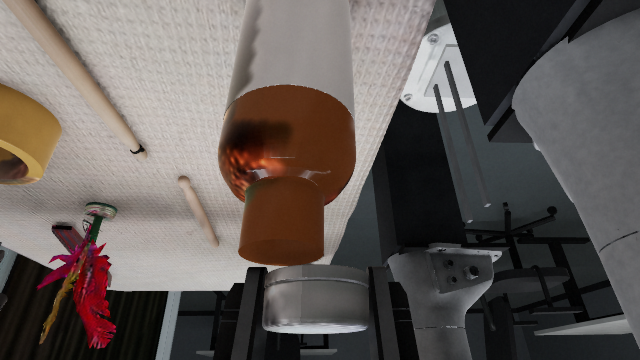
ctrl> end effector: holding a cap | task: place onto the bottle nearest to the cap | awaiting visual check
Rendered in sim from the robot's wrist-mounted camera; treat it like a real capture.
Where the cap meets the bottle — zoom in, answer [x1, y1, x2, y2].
[190, 110, 440, 360]
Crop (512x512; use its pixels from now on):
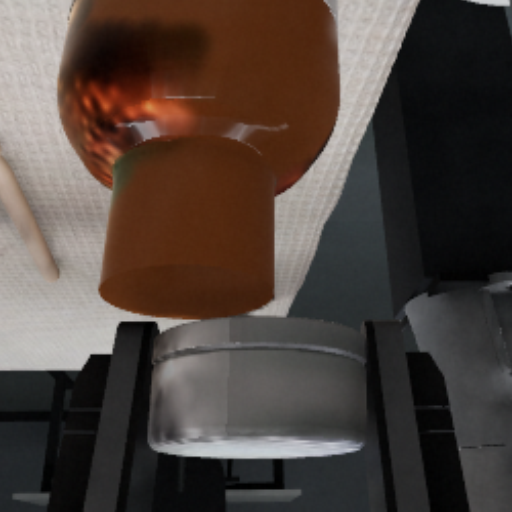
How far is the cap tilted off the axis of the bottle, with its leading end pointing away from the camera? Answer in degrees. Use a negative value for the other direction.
-1
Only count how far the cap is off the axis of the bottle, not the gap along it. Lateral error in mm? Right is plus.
14.3 mm
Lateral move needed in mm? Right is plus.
-14.3 mm
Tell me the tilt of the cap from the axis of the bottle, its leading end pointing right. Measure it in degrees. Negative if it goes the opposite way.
1
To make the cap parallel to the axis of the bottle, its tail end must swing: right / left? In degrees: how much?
Right, 1 degree
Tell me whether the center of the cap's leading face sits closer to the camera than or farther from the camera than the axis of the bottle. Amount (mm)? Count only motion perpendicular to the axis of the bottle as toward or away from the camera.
Farther, 2.4 mm
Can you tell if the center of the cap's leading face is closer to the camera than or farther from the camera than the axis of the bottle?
Farther
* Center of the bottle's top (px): [187, 295]
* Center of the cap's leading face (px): [260, 342]
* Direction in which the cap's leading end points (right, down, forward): [0.00, -0.88, 0.48]
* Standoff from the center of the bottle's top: 8.7 mm
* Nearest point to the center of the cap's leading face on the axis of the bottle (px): [185, 339]
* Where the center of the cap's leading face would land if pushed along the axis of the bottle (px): [259, 298]
